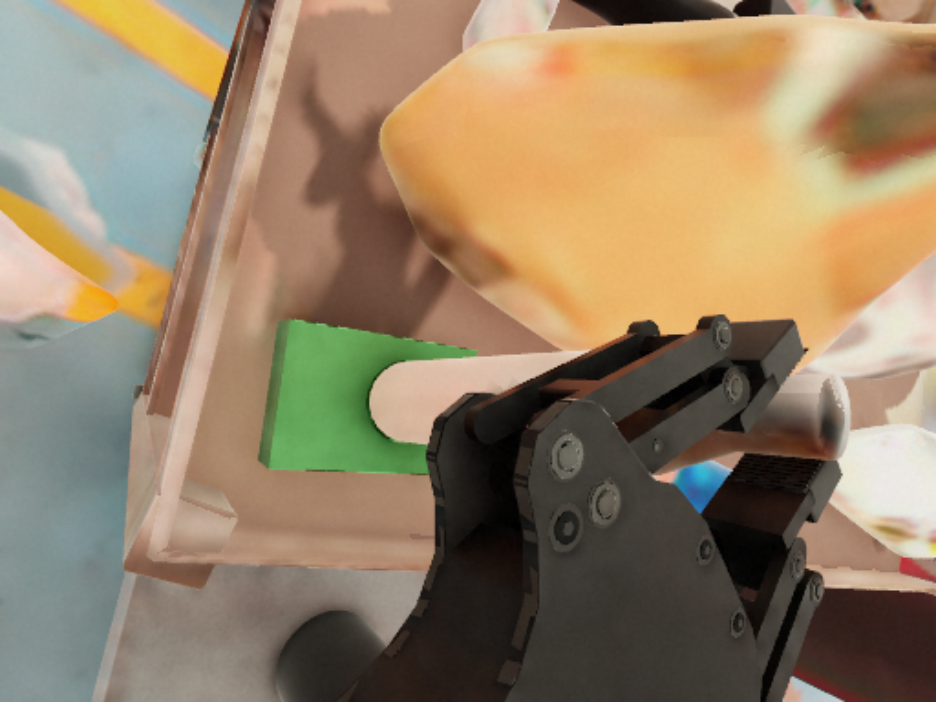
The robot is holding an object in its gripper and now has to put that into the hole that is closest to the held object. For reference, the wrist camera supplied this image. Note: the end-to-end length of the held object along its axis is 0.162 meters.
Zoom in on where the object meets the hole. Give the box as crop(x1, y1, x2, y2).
crop(320, 280, 510, 470)
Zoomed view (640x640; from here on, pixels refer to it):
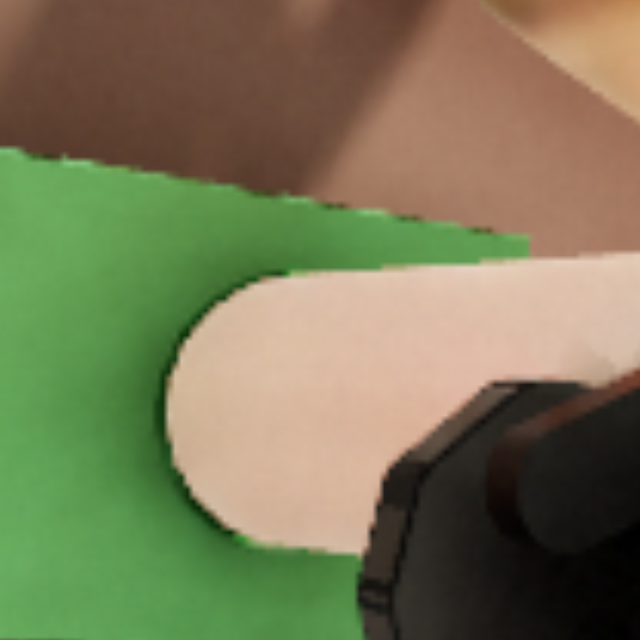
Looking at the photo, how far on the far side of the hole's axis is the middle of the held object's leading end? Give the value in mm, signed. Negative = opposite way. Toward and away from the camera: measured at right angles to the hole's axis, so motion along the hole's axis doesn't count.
-3
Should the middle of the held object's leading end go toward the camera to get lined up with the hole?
No
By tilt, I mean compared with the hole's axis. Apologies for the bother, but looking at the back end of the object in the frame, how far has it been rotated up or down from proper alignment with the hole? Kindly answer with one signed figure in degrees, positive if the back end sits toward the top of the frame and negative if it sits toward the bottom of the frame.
+4°
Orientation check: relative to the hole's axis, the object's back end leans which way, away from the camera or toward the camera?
Away
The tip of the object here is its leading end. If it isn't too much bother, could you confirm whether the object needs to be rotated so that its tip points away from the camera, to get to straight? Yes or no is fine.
Yes
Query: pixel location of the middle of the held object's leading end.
[281, 408]
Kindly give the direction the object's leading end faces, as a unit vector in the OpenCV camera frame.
[-0.63, 0.05, 0.77]
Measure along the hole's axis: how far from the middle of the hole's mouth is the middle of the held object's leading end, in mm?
3 mm
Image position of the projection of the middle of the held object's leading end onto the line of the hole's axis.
[303, 410]
